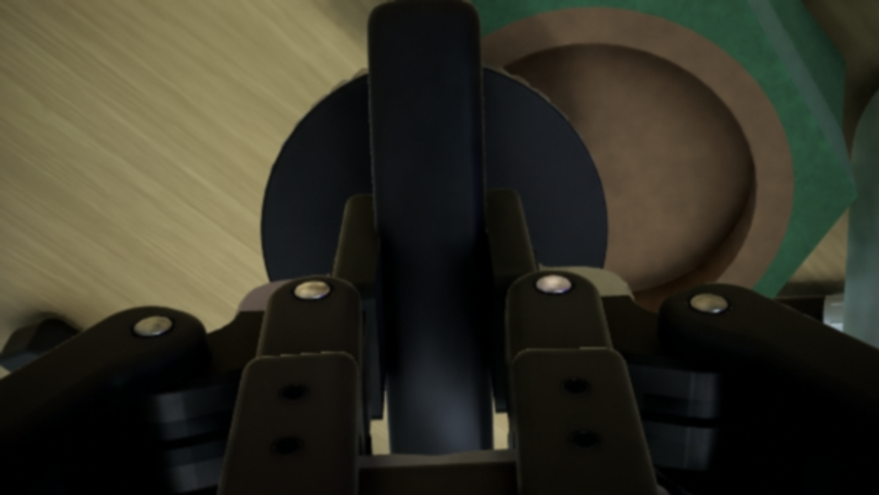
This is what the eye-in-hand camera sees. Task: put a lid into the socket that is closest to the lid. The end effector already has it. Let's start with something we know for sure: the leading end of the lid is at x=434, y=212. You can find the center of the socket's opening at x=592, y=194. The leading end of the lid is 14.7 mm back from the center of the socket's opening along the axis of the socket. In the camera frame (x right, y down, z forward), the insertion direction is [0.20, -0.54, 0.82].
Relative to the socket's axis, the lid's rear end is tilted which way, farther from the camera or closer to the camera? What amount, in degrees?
20 degrees closer
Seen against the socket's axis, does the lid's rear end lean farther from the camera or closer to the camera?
Closer
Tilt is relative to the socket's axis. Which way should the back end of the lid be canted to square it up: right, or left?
It should be canted left.
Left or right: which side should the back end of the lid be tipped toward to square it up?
Left
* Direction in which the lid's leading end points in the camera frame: [-0.03, -0.28, 0.96]
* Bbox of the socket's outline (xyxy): [438, 43, 757, 323]
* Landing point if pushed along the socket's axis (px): x=449, y=180
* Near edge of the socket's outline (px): x=645, y=50
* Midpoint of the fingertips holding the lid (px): x=434, y=247
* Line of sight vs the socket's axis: 29 degrees
